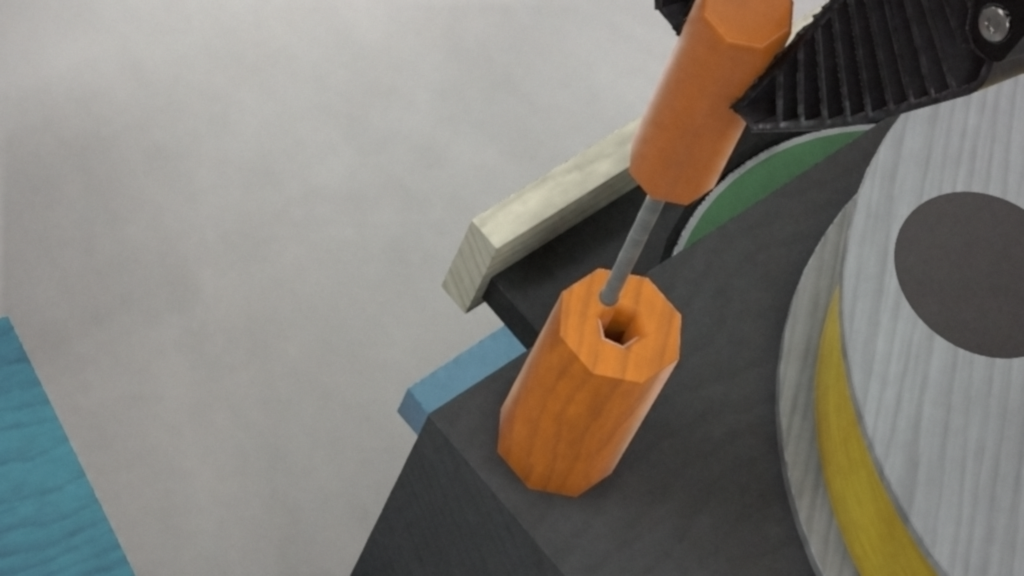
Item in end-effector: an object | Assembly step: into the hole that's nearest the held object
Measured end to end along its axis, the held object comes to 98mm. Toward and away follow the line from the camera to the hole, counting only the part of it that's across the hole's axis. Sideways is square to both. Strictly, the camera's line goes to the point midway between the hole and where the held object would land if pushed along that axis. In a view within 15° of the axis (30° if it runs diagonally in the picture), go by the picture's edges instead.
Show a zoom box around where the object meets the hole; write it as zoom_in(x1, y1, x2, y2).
zoom_in(480, 180, 740, 440)
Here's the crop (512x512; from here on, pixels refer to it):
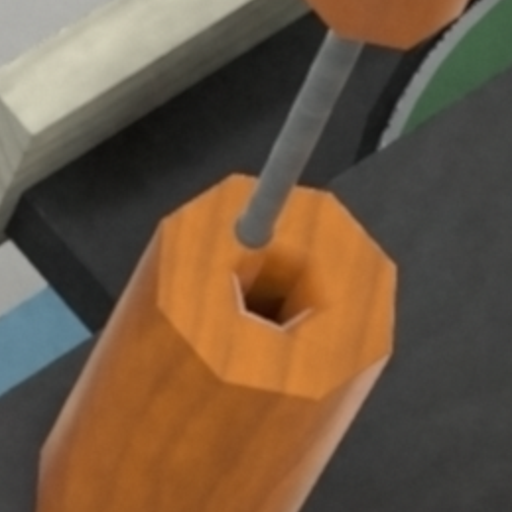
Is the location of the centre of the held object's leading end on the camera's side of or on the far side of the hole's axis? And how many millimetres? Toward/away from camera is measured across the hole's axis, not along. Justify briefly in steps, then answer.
Lower end at (249, 238), hole at (277, 285)
Gap along the axis ≈ 14.6 mm
Pushed straight in, it lands at (205, 320)
Its miss has a component of 65.1 px towards the camera
Scale that way ≈ 9.24 px/mm
Offset = 65.1 / 9.24 = 7.0 mm
=> camera's side, 7.0 mm
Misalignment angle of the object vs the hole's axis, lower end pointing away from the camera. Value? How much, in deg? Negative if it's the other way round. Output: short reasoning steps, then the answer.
If it were straight, the object would be seen about 35° from end-on
It's seen about 30° from end-on
Its back end leans 35 - 30 = 5° towards the camera, so its lower end points away from the camera
=> +5
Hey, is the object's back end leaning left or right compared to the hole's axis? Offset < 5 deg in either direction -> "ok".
ok
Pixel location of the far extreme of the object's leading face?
(258, 223)
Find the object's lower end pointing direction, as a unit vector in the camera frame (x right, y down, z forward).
[-0.19, 0.45, 0.87]
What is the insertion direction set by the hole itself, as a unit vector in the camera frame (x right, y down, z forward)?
[-0.25, 0.50, 0.83]
